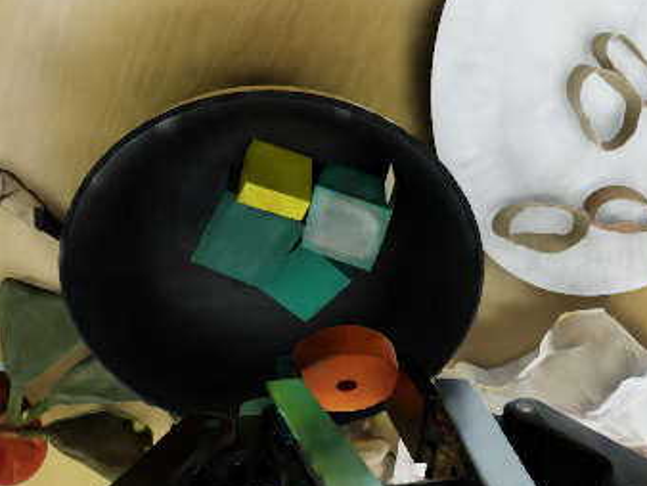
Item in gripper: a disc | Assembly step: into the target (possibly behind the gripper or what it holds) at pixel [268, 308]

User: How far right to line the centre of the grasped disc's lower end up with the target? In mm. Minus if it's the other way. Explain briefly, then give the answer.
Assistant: Leading end at (342, 357), target at (268, 308)
Gap along the axis ≈ 30.9 mm
Pushed straight in, it lands at (335, 300)
Its miss has a component of 67.0 px right
Scale that way ≈ 2.57 px/mm
Offset = 67.0 / 2.57 = 26.1 mm
So: -26.1

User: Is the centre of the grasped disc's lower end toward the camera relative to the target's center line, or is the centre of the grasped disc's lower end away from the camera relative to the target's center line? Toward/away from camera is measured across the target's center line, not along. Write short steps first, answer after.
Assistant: Leading end at (342, 357), target at (268, 308)
Gap along the axis ≈ 30.9 mm
Pushed straight in, it lands at (335, 300)
Its miss has a component of 4.4 px toward the camera
Scale that way ≈ 1.98 px/mm
Offset = 4.4 / 1.98 = 2.2 mm
So: Toward

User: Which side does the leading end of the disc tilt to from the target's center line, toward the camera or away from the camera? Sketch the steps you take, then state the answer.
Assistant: If it were straight, the disc would be seen about 46° from end-on
It's seen about 56° from end-on
Its tail end leans 56 - 46 = 10° away from the camera, so its leading end points toward the camera
So: Toward
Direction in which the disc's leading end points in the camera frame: [0.03, -0.79, 0.62]
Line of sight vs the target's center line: 40°
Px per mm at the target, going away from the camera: 2.0
